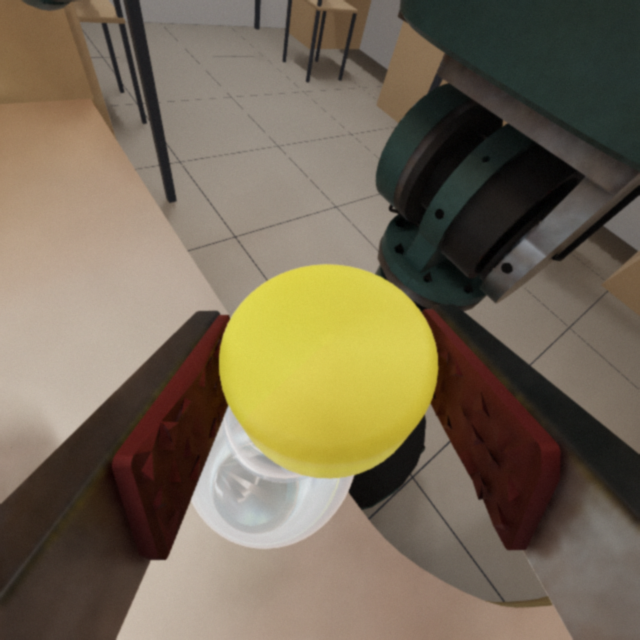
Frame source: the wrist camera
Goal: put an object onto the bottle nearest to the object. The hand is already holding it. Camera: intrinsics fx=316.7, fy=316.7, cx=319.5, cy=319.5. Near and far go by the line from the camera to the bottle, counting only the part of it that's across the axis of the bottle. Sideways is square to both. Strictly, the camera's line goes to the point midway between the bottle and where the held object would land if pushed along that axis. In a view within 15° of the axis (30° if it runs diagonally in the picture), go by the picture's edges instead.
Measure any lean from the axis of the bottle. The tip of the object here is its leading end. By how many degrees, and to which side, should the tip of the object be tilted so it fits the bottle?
11° to the left
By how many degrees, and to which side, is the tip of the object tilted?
11° to the right
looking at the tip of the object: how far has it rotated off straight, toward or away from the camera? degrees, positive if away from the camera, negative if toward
+6°
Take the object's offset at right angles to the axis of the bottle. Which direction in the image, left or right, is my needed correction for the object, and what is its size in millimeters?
Left, 5.4 mm
